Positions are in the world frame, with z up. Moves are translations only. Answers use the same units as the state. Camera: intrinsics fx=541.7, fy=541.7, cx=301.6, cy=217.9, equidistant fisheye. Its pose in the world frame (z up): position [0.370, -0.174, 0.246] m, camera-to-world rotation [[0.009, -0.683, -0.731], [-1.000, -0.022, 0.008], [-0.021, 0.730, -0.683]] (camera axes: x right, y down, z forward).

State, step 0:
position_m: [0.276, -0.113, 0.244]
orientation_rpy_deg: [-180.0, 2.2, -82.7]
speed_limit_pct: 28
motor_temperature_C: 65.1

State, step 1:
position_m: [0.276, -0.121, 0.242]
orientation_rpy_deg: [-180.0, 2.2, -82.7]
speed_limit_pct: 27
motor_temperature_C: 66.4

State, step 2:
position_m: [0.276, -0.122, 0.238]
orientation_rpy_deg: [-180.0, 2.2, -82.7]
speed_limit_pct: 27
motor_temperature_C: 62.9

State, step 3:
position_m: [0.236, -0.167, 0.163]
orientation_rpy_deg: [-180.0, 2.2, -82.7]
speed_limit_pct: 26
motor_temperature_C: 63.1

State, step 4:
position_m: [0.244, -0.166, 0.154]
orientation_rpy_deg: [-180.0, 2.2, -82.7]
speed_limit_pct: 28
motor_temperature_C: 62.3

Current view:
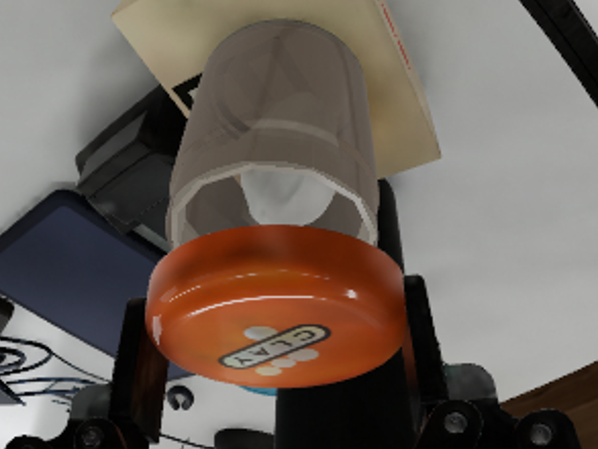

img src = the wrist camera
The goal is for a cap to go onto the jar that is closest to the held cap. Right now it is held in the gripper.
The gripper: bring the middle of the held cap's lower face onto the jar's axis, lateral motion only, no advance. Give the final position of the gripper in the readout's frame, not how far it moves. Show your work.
Now at [0.244, -0.166, 0.154]
Move by [-0.003, 0.003, 0.000]
x: 0.244 - 0.003 = 0.241
y: -0.166 + 0.003 = -0.163
z: 0.154 + 0.000 = 0.154
=> [0.241, -0.163, 0.154]

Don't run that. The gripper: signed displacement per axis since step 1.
[-0.032, -0.045, -0.088]
